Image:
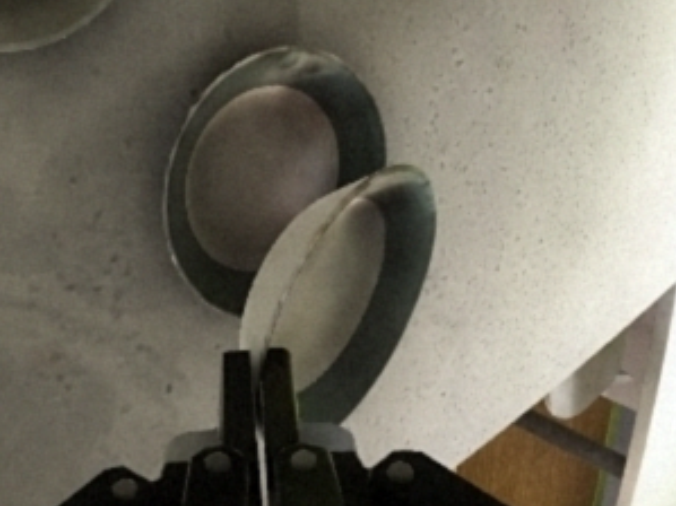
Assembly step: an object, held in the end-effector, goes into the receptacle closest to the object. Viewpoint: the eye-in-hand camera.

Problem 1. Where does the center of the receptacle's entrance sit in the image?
(287, 186)
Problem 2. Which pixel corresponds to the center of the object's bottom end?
(300, 287)
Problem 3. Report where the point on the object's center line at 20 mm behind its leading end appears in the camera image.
(357, 316)
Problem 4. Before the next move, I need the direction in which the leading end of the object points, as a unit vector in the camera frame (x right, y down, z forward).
[-0.81, -0.39, 0.43]
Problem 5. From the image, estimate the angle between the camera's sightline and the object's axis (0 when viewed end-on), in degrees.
63 degrees
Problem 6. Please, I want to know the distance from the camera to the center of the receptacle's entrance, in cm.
23.4 cm
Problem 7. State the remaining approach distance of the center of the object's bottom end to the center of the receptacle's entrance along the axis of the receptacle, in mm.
26 mm
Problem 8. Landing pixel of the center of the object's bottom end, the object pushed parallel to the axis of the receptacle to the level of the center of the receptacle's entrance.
(249, 262)
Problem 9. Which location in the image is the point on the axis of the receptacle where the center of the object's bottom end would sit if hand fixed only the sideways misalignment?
(342, 204)
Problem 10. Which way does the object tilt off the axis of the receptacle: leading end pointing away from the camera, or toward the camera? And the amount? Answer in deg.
Toward, 18 degrees
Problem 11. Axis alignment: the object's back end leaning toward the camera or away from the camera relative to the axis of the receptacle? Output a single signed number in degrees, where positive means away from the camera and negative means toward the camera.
18
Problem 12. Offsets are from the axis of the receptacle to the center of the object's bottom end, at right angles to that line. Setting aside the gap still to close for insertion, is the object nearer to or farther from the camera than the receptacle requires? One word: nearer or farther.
nearer
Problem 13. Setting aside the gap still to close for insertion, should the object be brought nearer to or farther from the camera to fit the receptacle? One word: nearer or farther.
farther
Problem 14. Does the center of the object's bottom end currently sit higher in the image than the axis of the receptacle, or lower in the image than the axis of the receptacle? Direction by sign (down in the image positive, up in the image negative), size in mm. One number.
27
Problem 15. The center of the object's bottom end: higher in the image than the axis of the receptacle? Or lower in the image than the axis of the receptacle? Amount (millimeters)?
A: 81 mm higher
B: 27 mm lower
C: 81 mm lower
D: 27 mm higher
B
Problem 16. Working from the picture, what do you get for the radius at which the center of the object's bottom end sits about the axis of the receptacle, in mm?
27 mm
